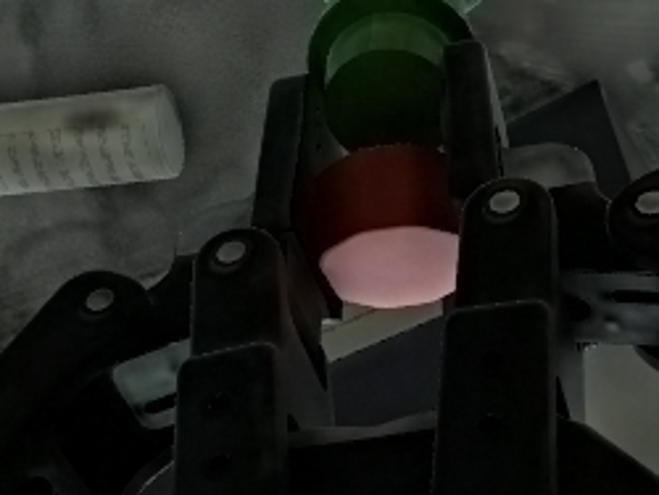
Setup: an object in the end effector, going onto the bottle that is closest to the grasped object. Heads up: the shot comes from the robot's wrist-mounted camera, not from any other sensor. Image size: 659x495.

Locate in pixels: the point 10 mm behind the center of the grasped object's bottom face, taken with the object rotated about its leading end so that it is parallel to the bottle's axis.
(389, 225)
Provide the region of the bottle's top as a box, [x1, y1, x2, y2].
[323, 49, 456, 166]
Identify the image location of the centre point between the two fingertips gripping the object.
(389, 101)
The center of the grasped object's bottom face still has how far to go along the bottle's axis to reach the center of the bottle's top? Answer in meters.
0.0066 m
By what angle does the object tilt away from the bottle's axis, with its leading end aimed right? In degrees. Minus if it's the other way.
-7
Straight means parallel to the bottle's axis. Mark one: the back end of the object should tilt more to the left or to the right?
left
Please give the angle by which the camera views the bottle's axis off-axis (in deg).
28
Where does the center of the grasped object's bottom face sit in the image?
(391, 189)
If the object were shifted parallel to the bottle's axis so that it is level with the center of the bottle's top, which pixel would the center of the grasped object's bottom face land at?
(393, 166)
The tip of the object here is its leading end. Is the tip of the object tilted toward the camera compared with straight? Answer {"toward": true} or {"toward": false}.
{"toward": true}
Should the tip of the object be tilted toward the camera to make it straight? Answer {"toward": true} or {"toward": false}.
{"toward": false}
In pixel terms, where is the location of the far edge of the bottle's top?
(386, 166)
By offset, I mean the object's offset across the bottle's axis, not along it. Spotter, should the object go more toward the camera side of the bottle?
Yes
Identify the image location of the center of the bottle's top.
(389, 109)
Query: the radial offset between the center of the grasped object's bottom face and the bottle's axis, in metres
0.0103
